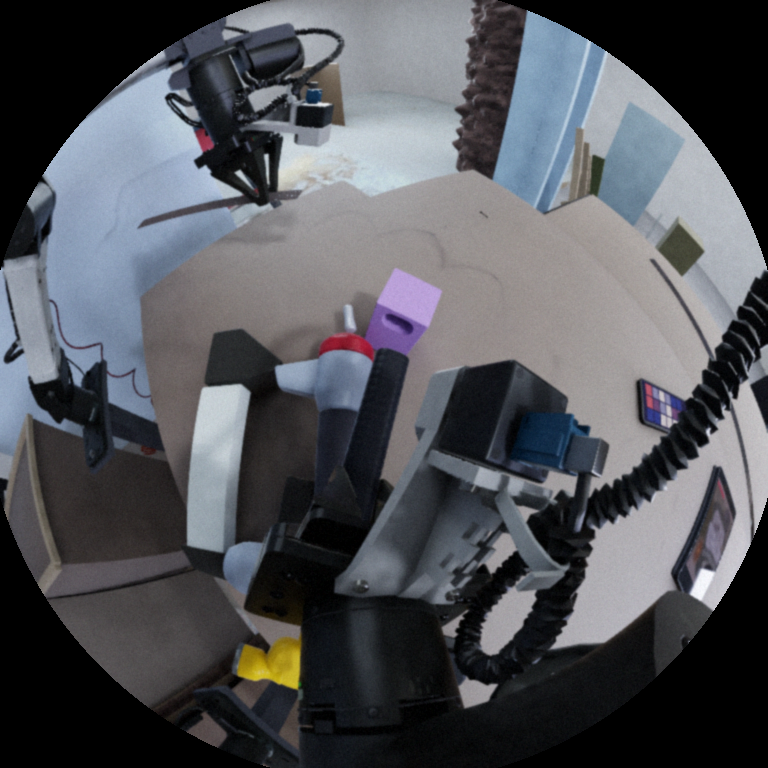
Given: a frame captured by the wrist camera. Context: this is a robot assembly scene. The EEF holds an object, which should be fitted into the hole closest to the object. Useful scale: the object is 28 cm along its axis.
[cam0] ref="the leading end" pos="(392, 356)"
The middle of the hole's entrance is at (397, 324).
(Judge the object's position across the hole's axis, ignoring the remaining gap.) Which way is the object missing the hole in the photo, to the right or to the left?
It's missing it to the right.
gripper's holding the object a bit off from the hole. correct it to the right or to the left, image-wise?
to the left
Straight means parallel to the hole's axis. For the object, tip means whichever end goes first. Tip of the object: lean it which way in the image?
Right
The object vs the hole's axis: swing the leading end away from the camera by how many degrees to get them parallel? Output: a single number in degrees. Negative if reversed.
-11
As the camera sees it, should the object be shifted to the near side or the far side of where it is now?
the far side
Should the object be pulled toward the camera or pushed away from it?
pushed
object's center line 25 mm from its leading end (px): (385, 381)
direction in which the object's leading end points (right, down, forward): [0.23, -0.84, 0.49]
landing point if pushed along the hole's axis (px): (406, 323)
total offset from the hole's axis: 12 mm
